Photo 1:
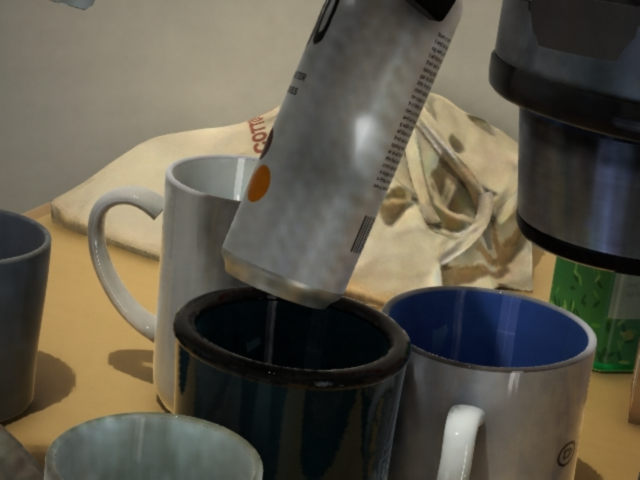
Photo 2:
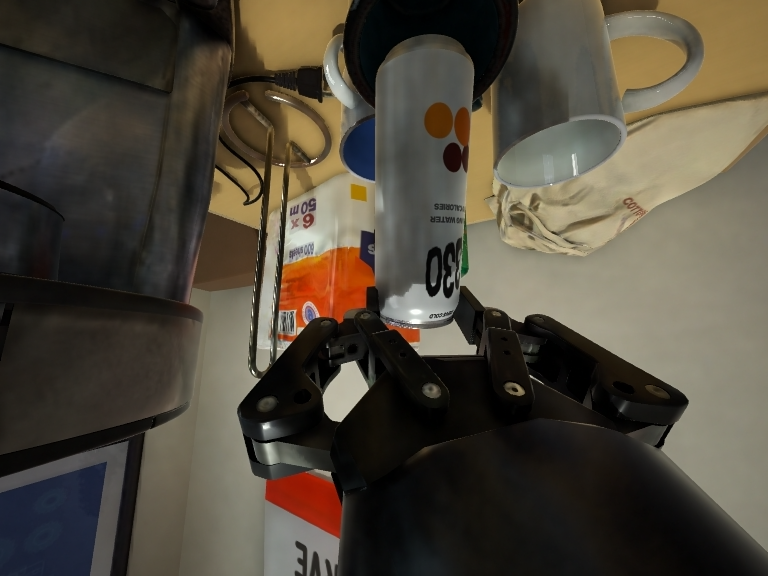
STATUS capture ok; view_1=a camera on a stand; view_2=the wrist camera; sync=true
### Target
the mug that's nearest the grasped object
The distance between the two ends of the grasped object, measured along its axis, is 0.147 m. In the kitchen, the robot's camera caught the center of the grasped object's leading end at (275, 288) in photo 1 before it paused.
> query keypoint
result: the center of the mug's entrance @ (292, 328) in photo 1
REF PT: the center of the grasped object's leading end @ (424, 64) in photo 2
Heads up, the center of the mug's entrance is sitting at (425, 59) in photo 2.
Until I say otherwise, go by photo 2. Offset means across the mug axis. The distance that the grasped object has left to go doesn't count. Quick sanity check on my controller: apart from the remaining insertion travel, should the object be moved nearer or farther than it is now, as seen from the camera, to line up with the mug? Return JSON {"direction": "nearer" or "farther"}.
{"direction": "farther"}
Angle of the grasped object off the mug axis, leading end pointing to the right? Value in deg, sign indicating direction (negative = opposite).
3
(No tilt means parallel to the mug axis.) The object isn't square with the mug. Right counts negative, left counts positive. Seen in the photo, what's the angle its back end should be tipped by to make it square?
-3°
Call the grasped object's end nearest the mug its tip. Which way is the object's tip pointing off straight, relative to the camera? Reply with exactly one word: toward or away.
toward
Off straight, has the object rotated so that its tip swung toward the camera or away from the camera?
Toward the camera
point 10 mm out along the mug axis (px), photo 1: (295, 306)
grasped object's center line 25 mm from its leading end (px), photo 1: (297, 233)
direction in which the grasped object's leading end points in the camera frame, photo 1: [-0.37, 0.93, 0.08]
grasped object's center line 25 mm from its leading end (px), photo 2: (423, 113)
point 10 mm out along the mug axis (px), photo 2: (426, 72)
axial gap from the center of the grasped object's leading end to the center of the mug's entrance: 21 mm
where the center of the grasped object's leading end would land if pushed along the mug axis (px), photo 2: (423, 32)
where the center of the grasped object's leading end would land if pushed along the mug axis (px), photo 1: (269, 336)
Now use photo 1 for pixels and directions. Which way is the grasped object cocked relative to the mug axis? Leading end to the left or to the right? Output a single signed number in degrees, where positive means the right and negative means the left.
-15
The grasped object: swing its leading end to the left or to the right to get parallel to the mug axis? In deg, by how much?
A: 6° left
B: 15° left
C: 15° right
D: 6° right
C
